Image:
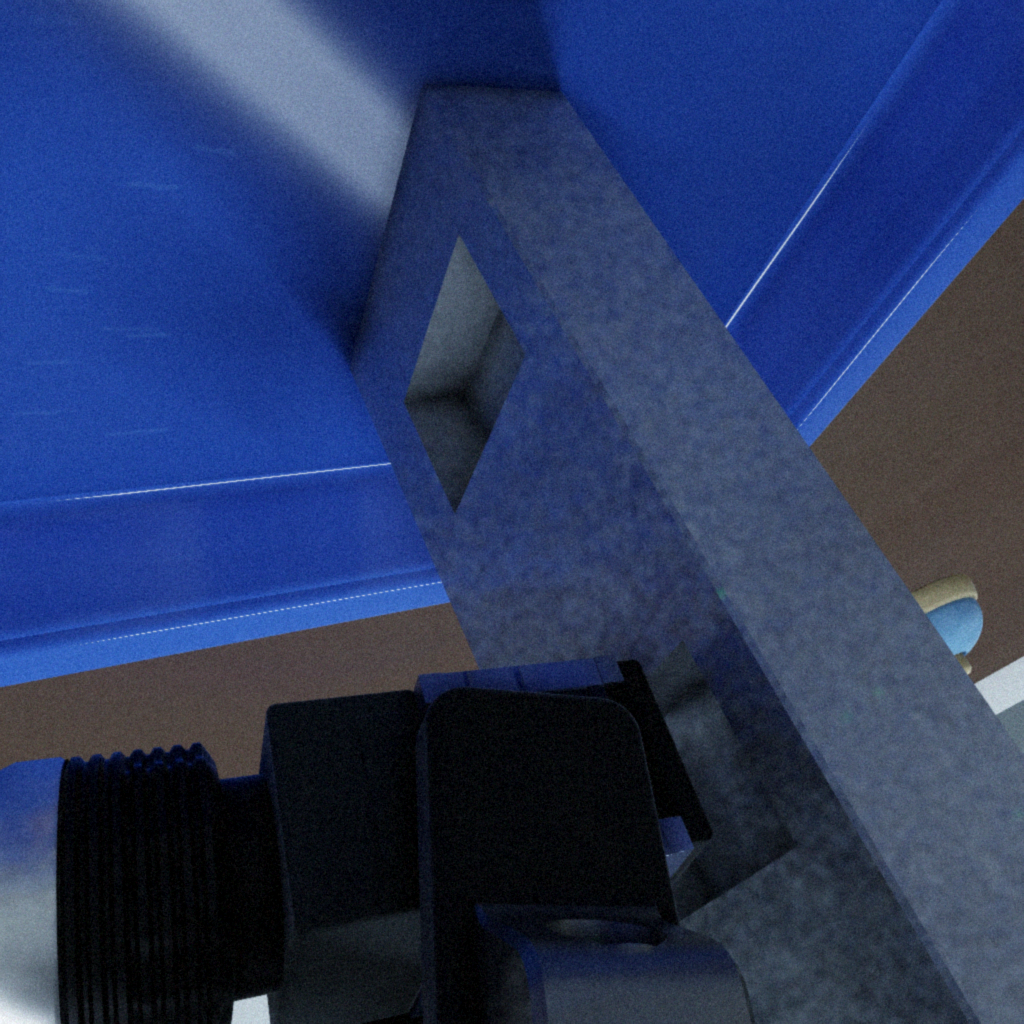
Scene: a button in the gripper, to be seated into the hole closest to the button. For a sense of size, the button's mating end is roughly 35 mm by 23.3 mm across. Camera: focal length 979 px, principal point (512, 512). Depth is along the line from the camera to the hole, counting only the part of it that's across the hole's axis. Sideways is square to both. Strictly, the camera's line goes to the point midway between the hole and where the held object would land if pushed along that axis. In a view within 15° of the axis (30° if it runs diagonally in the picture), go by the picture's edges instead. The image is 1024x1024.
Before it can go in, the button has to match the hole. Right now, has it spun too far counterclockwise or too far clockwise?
counterclockwise

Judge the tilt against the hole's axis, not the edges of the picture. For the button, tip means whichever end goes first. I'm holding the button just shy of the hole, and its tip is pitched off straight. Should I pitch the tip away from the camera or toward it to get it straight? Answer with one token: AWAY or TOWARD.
AWAY

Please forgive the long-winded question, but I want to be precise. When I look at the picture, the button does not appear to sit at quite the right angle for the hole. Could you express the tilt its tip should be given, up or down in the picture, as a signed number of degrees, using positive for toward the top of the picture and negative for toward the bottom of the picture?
+9°

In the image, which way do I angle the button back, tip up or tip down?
Tip up

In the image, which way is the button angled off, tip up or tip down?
Tip down

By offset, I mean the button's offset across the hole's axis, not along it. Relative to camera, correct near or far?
Near
